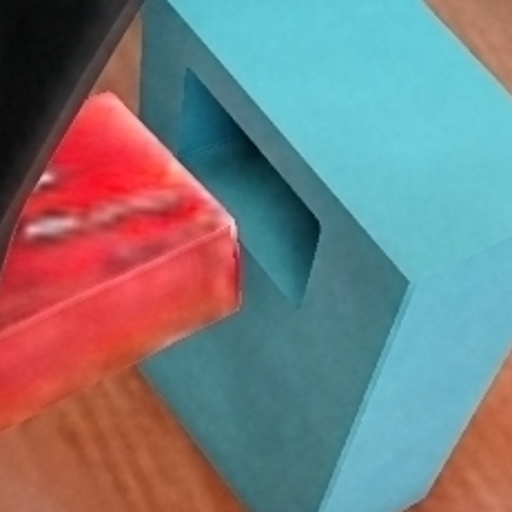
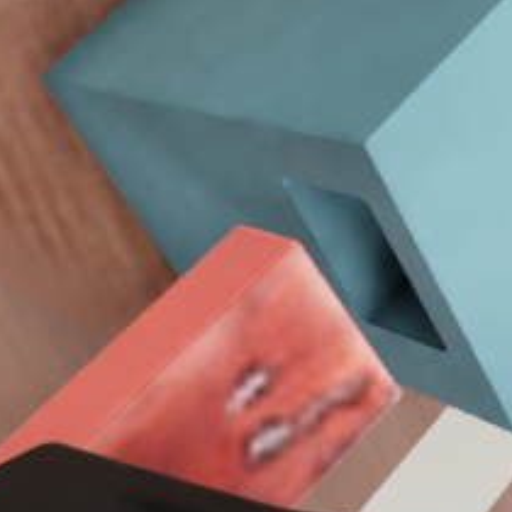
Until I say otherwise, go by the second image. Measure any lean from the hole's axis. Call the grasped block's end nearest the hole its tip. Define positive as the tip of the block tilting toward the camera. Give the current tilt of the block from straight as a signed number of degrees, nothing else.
3.1
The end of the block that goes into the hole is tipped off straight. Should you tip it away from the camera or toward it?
away
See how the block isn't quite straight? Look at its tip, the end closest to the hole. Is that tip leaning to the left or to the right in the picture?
Right
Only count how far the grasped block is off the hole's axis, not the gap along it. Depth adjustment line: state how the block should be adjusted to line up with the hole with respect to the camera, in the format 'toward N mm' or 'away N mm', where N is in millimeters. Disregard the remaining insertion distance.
away 2.0 mm
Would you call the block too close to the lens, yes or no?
Yes
